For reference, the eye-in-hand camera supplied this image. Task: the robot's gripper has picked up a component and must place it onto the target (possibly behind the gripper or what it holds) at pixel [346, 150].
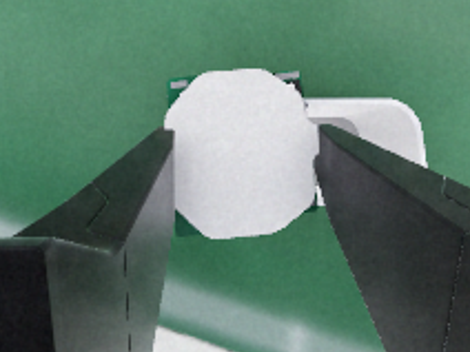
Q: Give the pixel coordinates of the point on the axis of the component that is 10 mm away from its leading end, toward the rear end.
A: [245, 148]
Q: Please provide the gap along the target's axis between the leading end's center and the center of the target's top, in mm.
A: 3.6 mm
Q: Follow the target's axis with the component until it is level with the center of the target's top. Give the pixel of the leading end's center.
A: [238, 147]
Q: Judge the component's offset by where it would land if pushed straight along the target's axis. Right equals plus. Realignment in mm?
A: 28.5 mm
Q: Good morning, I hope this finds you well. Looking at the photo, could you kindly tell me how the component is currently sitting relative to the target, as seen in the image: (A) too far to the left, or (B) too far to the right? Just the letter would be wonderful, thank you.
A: A
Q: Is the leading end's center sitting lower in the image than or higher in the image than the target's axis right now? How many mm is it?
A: higher, 0.7 mm
